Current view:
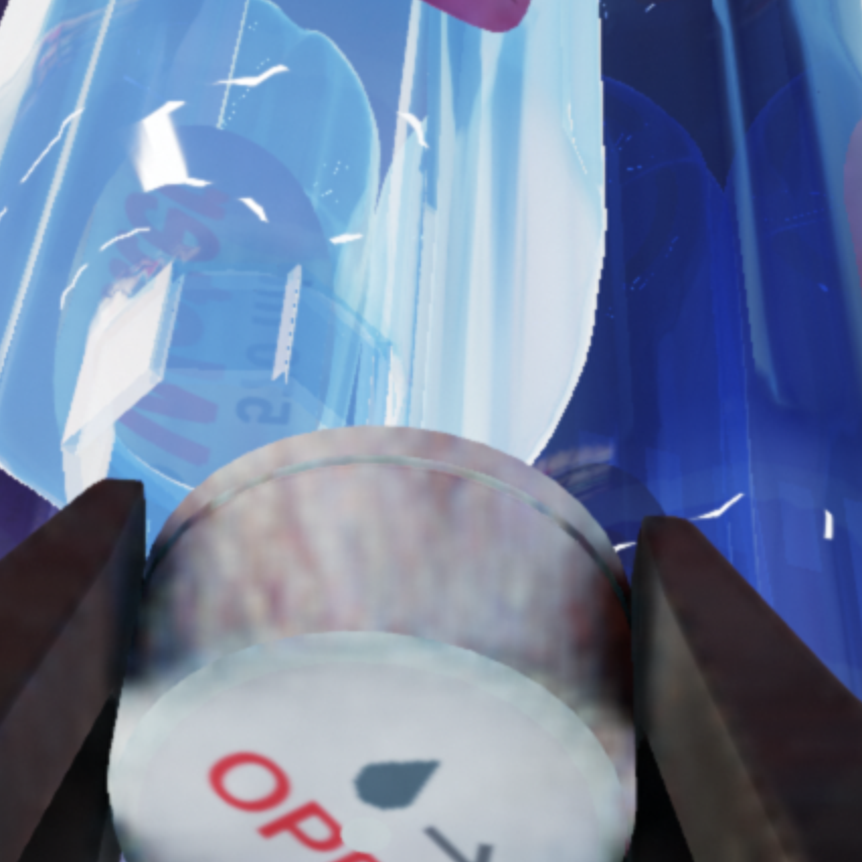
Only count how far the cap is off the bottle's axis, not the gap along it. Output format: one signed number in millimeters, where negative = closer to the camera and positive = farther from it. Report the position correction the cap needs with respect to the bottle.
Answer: 14.4
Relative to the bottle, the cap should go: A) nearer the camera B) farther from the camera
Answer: B
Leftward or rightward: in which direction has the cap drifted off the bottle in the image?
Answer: Rightward
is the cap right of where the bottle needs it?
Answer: yes
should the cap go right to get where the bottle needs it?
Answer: no
